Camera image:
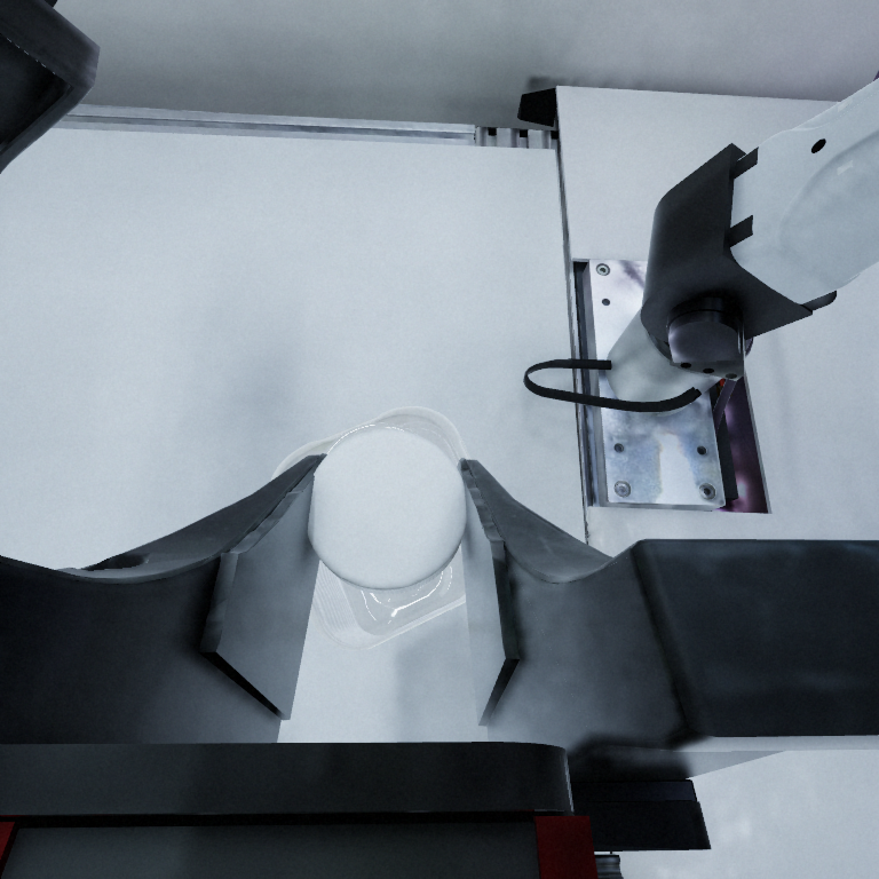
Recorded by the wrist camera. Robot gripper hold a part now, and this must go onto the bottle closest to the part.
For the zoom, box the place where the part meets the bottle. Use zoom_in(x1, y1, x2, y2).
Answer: zoom_in(200, 280, 580, 660)
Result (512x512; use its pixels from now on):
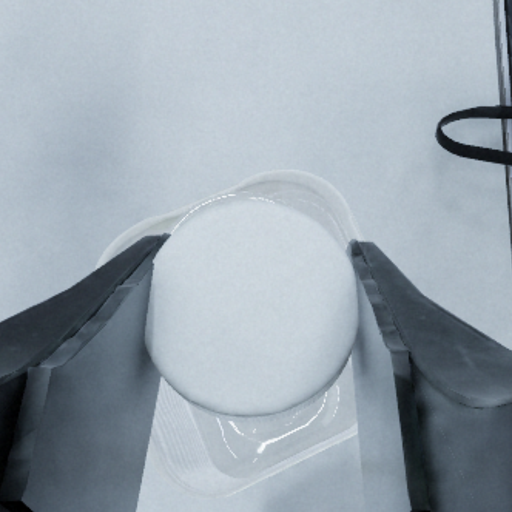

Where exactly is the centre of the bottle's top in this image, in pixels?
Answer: (240, 271)

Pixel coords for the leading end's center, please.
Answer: (254, 316)

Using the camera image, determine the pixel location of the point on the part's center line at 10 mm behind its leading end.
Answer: (251, 304)

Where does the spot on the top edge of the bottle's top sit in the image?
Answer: (243, 190)

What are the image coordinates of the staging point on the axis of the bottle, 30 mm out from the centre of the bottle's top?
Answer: (229, 226)

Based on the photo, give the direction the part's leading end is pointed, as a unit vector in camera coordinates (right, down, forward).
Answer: [-0.04, 0.34, 0.94]

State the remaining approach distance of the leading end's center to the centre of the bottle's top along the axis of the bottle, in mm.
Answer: Hard to tell from nearly end-on: probably 0 to 10 mm. A side view would settle it.

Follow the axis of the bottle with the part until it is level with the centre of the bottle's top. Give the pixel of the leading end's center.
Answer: (255, 322)

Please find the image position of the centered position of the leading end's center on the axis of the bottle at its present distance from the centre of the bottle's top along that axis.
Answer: (238, 262)

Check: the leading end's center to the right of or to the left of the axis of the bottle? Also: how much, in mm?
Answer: Right, 3 mm

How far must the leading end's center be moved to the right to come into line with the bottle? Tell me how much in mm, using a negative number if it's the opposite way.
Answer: -3

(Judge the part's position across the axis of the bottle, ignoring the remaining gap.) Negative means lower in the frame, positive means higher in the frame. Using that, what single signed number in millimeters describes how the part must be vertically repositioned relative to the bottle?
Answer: +11 mm

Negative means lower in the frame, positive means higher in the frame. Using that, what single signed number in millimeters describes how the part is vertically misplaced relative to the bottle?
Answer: -11 mm
